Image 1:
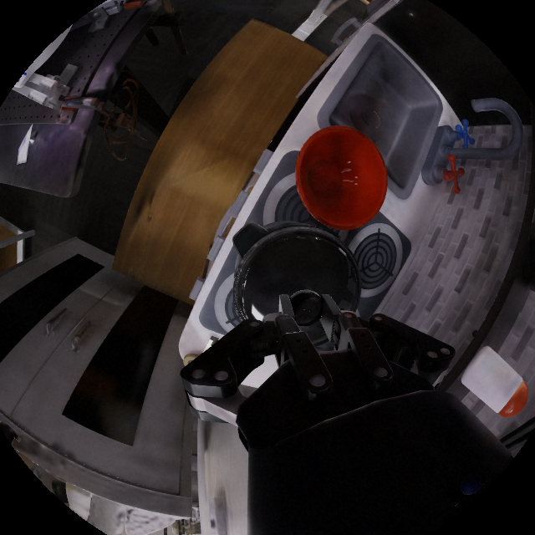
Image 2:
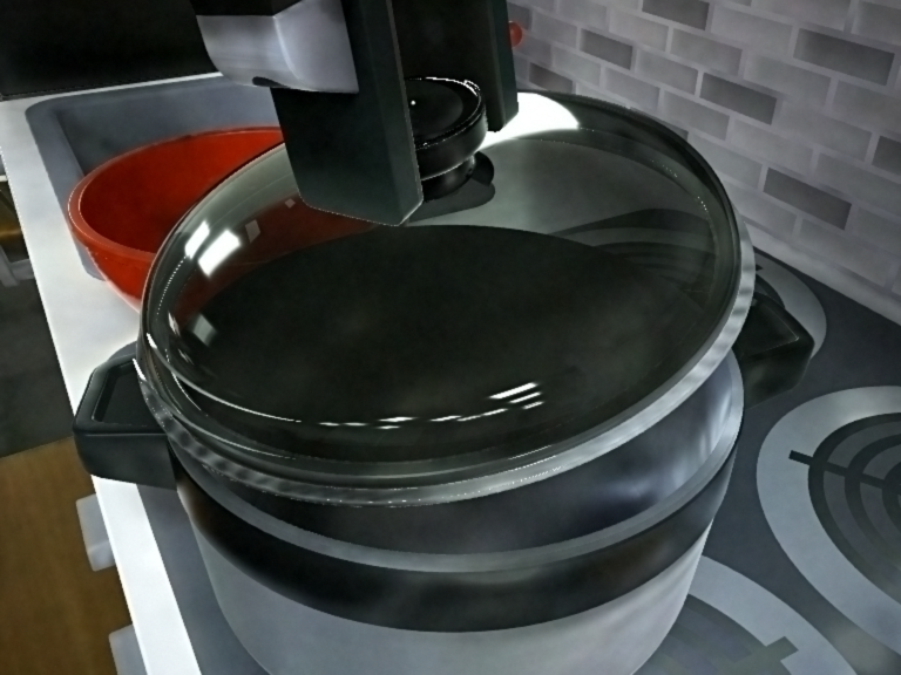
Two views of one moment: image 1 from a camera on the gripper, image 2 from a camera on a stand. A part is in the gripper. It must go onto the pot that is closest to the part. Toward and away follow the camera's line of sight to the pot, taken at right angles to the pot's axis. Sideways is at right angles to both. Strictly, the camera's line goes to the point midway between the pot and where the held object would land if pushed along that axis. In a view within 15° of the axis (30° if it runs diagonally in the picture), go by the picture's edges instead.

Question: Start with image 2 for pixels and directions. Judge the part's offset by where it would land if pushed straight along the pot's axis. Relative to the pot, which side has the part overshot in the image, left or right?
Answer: Left
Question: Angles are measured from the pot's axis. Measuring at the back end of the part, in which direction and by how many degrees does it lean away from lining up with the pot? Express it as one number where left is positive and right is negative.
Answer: +9.8°
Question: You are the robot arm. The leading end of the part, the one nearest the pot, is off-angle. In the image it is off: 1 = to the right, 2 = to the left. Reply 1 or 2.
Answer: 1
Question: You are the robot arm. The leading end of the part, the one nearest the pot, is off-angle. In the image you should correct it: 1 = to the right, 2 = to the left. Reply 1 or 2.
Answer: 2
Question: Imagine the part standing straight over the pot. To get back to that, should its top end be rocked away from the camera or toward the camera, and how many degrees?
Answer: Away from the camera, 6.3 degrees.
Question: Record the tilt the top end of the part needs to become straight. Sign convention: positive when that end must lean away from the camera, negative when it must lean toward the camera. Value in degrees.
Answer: 6.3°
